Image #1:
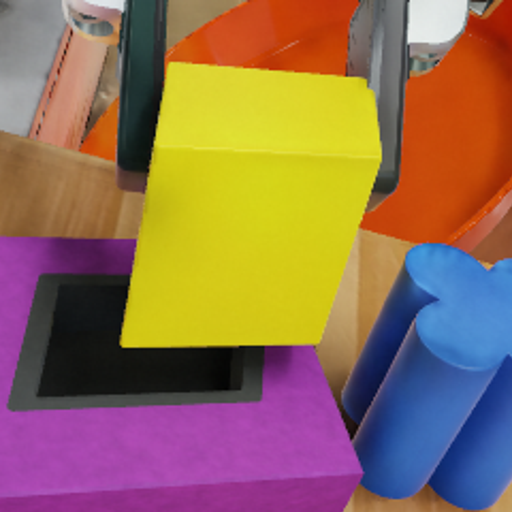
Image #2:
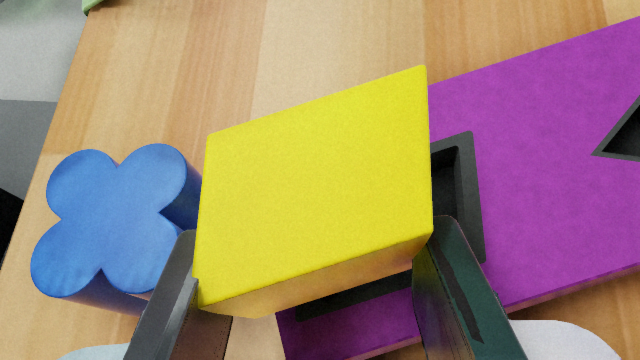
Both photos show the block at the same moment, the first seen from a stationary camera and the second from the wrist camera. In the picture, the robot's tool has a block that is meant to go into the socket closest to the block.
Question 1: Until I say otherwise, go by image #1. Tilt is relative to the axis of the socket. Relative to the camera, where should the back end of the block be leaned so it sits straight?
Toward the camera
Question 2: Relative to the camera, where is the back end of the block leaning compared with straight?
Away from the camera
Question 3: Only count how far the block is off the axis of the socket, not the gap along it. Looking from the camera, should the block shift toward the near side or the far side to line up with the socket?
Near side
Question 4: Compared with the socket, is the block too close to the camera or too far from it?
Too far
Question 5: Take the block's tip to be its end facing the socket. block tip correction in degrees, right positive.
-3
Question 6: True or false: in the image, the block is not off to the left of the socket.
True
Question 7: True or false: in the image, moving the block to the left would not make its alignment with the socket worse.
True
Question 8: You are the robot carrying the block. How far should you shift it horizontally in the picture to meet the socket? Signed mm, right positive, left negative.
-12 mm
